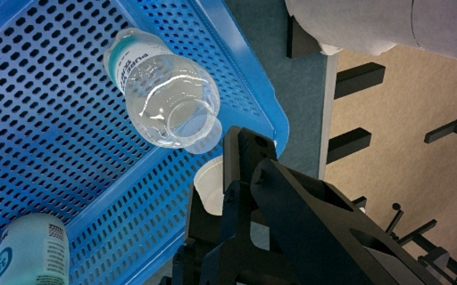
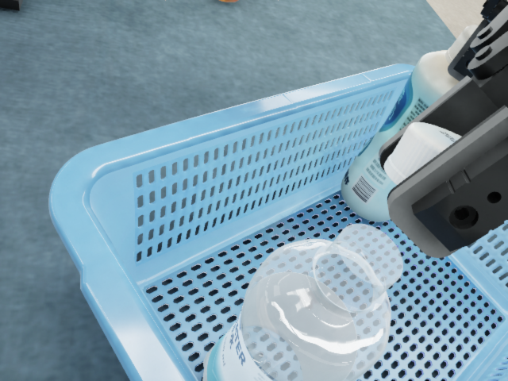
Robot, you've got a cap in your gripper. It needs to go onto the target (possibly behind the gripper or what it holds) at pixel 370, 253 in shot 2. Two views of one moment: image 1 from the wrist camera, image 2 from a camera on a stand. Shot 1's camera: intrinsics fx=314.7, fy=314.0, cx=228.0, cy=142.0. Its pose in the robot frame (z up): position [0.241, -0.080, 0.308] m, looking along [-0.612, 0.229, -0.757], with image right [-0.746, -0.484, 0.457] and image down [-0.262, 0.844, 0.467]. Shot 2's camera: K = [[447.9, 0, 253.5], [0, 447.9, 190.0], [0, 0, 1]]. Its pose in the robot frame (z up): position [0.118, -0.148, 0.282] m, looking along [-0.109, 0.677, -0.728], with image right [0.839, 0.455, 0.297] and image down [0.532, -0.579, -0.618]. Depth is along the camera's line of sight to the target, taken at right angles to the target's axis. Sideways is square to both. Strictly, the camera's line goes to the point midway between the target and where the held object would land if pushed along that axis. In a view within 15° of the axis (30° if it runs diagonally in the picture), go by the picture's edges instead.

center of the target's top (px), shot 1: [202, 134]
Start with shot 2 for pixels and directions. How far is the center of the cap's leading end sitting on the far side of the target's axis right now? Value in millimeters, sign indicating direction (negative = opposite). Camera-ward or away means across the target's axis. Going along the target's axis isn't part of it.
+4
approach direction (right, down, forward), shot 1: [-0.46, -0.47, 0.76]
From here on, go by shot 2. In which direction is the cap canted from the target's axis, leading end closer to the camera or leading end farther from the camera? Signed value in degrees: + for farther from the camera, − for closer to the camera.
-16
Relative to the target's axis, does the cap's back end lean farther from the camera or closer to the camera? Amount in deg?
16° farther
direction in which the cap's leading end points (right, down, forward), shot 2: [-0.34, 0.82, 0.46]
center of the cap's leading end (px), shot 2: [430, 188]
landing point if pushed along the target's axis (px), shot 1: [197, 140]
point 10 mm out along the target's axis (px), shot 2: [385, 237]
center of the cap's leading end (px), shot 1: [224, 172]
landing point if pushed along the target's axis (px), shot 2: [375, 246]
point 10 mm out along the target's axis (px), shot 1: [209, 143]
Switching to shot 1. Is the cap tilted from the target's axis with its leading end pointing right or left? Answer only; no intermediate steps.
right
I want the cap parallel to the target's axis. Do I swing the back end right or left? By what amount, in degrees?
14° right
